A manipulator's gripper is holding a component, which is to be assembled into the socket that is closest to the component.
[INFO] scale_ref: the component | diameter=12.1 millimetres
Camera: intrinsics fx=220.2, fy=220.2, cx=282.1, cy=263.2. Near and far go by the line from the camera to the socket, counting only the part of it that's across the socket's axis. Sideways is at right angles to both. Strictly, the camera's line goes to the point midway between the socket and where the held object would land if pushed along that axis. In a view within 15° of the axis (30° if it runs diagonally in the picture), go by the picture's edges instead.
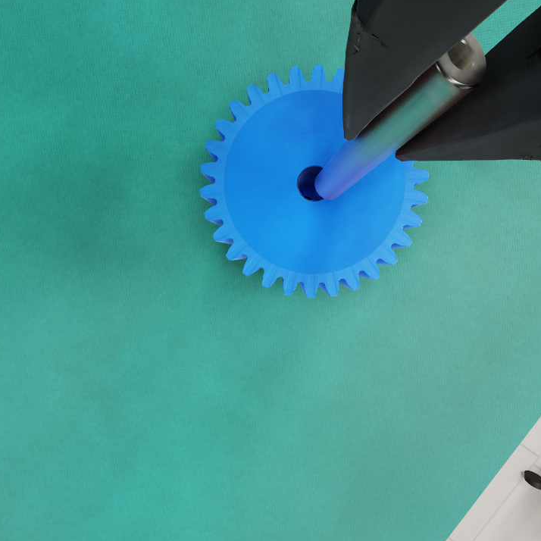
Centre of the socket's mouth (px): (314, 183)
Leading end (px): (328, 185)
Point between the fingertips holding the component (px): (385, 129)
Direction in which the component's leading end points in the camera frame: [-0.24, 0.09, 0.97]
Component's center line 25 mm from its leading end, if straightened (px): (345, 159)
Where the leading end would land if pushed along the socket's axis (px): (326, 187)
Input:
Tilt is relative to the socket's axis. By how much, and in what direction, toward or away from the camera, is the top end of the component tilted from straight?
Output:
13° away from the camera
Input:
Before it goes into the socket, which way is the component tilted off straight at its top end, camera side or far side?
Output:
Far side
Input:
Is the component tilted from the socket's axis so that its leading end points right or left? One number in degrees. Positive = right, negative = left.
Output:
-8
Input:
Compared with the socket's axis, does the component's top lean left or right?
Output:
Right
